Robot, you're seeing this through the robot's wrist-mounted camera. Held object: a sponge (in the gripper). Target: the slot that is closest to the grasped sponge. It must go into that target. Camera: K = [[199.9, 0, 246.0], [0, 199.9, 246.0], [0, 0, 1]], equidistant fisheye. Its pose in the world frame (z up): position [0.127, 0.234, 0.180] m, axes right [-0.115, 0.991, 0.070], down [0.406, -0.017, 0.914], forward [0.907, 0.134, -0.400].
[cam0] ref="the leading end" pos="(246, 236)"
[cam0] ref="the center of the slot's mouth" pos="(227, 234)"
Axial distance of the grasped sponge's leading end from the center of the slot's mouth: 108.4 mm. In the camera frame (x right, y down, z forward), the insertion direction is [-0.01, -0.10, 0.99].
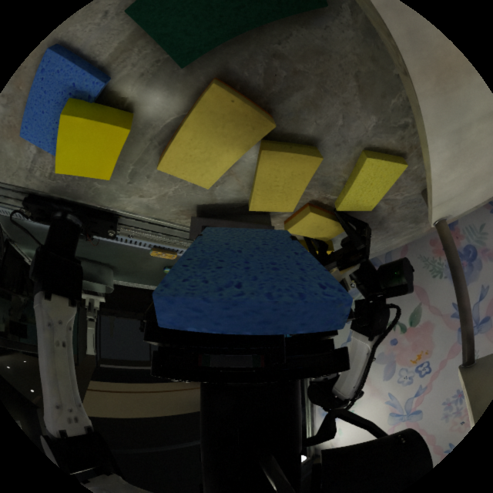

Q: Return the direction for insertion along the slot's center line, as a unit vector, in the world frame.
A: [0.86, 0.13, -0.49]
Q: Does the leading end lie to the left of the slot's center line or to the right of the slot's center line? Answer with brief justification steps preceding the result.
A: Leading end at (246, 236), slot at (227, 234)
Gap along the axis ≈ 108.4 mm
Pushed straight in, it lands at (246, 232)
Its miss has a component of 18.9 px right
Scale that way ≈ 0.68 px/mm
Offset = 18.9 / 0.68 = 27.8 mm
So: right
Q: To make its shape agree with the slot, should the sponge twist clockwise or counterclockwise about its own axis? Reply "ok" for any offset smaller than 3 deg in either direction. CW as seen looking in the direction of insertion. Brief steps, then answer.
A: Across its leading end, its midline runs from (206, 234) to (287, 238)
Matched to the slot, that would run from (206, 231) to (286, 241)
So it's rolled about 5° counterclockwise
So: clockwise
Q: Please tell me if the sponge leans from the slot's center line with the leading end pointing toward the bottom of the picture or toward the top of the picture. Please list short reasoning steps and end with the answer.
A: Leading end at (246, 236)
50 mm back along its center line: (248, 253)
If it were straight, that would be at (247, 240)
The difference has a component of 13.7 px toward the bottom of the picture
At about 1.48 px/mm, that's 13.7 / 1.48 = 9.3 mm
Its rear end leans asin(9.3 / 50) = 11° that way, so its leading end points toward the top of the picture
So: up
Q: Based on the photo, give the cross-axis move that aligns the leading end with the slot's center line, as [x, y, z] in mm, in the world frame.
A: [4.3, -27.5, 0.5]
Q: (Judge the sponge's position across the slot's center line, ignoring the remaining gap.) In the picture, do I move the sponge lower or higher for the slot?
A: Move it lower in the picture.
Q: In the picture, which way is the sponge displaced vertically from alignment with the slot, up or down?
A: Up
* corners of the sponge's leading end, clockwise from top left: (206, 226), (287, 229), (286, 245), (206, 243)
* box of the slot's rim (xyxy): [200, 225, 254, 243]
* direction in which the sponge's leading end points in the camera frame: [-0.02, -0.29, 0.96]
